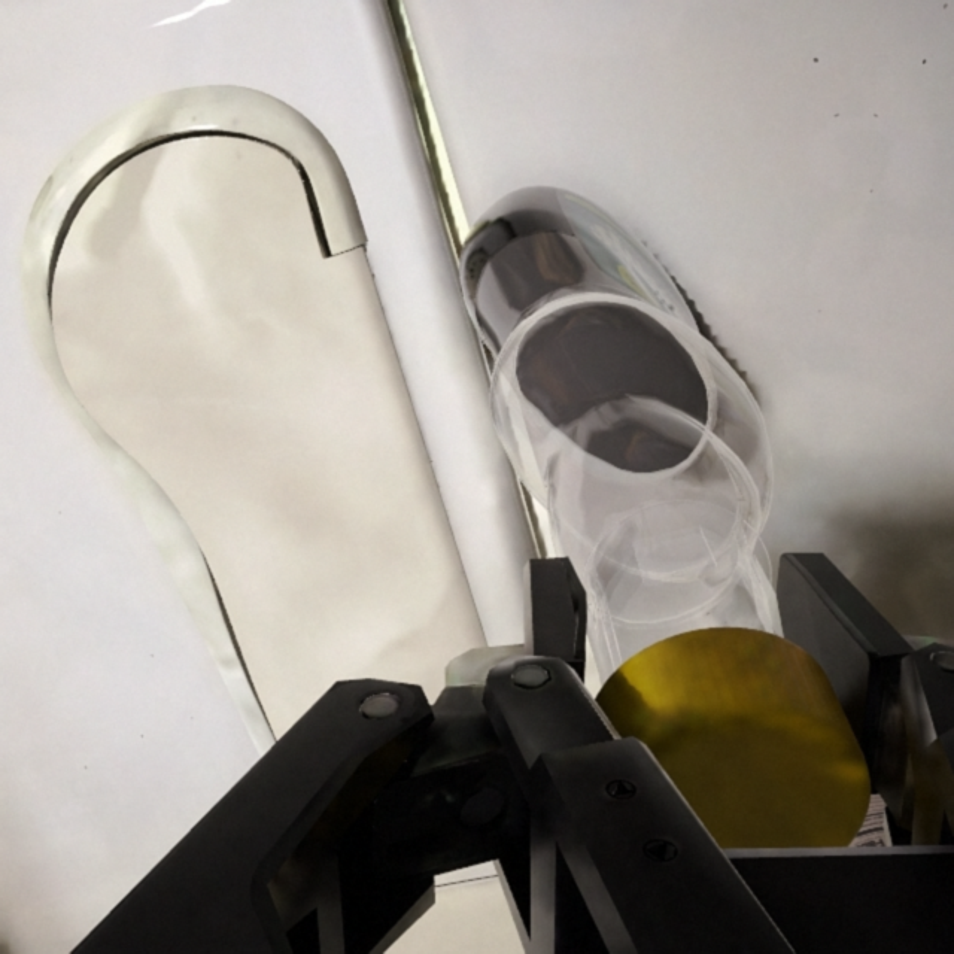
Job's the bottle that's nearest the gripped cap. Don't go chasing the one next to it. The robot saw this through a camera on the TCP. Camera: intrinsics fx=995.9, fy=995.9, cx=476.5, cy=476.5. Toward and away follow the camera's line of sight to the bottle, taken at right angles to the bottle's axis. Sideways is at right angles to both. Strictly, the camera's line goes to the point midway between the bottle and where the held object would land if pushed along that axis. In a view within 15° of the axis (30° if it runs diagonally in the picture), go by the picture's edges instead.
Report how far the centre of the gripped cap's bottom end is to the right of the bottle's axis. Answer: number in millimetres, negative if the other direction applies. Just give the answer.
-1.8
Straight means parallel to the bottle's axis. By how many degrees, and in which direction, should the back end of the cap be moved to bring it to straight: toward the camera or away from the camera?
5°, toward the camera
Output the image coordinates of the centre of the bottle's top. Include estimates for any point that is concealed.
(695, 644)
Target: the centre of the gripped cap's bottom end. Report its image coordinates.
(709, 723)
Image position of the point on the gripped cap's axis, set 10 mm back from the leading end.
(726, 776)
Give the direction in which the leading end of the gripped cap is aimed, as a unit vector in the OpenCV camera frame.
[-0.01, -0.48, 0.87]
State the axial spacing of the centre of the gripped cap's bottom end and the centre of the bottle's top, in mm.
19.5
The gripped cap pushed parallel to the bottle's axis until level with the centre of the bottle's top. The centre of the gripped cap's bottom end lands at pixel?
(684, 646)
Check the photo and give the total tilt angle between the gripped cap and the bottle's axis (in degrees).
6
